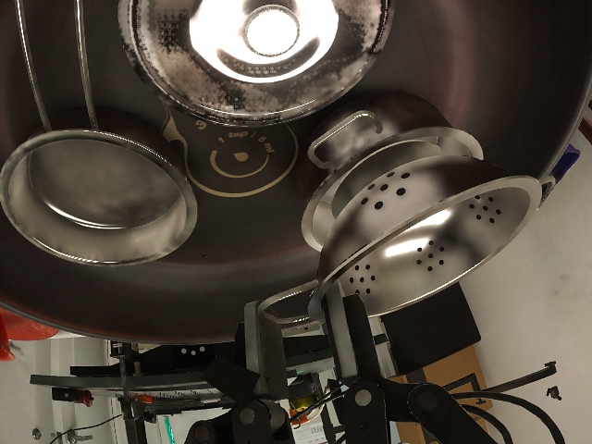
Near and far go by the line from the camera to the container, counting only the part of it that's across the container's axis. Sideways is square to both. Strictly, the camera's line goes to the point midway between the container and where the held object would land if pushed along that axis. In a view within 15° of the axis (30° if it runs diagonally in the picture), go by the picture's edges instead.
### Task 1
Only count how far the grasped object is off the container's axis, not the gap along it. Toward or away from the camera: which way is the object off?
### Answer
Toward the camera
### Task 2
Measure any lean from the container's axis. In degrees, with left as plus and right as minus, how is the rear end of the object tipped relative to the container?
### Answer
-2°
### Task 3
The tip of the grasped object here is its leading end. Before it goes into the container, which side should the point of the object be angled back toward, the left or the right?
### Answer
It should be angled back toward the right.
